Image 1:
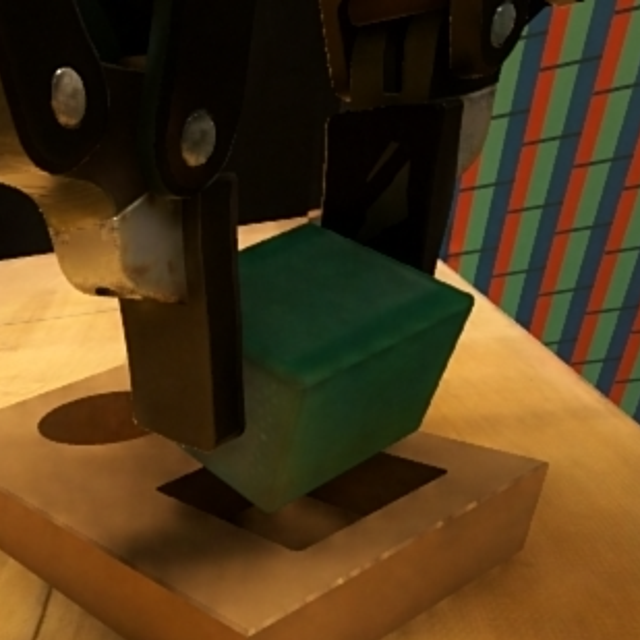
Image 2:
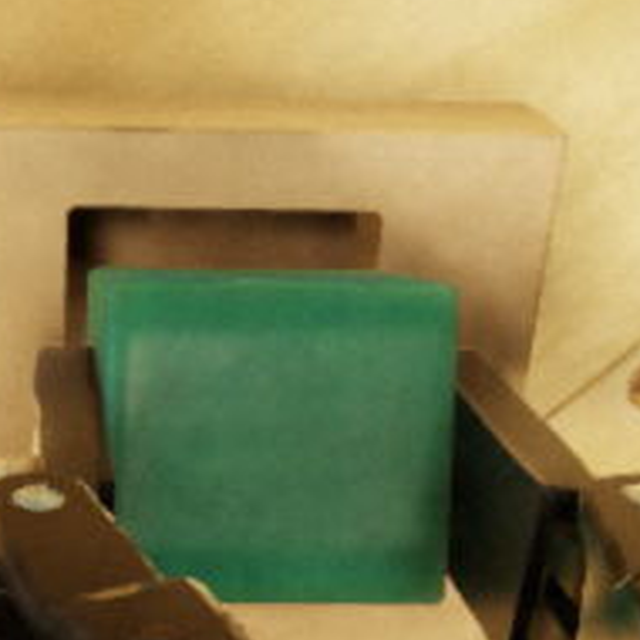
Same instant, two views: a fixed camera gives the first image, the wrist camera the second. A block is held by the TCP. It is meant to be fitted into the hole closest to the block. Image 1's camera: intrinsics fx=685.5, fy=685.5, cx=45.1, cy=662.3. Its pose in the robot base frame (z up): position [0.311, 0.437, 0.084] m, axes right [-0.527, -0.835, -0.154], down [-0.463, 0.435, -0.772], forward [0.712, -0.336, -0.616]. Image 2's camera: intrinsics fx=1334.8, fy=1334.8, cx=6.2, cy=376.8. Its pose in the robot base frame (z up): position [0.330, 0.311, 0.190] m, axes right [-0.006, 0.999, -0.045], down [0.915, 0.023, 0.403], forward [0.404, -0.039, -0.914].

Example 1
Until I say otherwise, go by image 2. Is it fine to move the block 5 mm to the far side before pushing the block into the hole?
No. That move goes the wrong way. Swing the block's back end 9° left and 15° to the far side, pivoting on its leading end. Move the block 5 mm to the near side. Then guide it straight in.
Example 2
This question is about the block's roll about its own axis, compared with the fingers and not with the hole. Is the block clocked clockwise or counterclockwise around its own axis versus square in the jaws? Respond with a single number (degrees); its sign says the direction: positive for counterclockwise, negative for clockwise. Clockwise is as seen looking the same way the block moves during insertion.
-1
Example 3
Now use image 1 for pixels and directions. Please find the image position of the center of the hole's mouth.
[294, 480]
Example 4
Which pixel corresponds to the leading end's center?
[273, 424]
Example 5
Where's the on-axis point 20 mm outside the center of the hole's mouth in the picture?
[302, 379]
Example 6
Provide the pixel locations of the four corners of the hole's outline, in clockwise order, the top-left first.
[152, 489], [292, 426], [451, 471], [297, 553]
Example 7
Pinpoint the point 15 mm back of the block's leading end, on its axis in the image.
[292, 353]
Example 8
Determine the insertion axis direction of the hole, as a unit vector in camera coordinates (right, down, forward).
[0.15, 0.77, 0.62]
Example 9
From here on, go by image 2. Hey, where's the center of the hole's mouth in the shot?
[214, 345]
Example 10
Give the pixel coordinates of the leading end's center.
[235, 409]
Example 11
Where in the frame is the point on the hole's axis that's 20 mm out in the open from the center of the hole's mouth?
[230, 407]
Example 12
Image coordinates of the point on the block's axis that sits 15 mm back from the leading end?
[259, 428]
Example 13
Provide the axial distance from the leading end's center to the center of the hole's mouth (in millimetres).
11
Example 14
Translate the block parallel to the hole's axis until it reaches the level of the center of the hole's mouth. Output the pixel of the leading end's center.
[226, 376]
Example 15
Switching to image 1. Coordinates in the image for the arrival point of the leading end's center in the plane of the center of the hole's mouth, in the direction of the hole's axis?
[271, 477]
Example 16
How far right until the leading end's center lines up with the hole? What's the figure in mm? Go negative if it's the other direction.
5
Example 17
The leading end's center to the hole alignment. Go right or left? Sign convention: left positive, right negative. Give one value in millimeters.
-5
